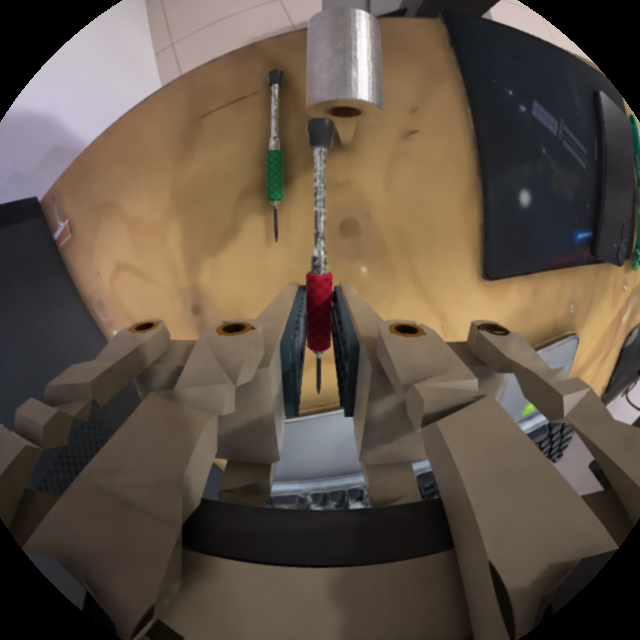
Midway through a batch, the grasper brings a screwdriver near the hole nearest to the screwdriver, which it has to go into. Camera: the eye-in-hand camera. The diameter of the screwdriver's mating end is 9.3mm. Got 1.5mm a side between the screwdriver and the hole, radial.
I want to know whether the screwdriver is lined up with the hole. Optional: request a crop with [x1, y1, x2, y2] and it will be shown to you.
[260, 70, 410, 220]
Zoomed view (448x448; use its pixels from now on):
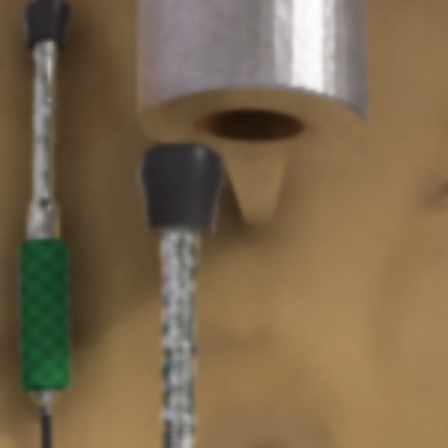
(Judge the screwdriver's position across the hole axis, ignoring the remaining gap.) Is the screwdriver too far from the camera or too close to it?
Too close to the camera, by 6 mm.
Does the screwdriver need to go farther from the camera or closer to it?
Farther from the camera, by 6 mm.
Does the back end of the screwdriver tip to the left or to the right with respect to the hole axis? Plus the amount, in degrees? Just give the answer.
0.1° right
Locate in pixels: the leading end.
(181, 153)
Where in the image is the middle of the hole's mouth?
(252, 126)
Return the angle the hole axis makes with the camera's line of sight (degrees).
70.7
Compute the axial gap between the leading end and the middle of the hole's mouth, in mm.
6
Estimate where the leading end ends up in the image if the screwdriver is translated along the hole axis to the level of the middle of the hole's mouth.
(181, 110)
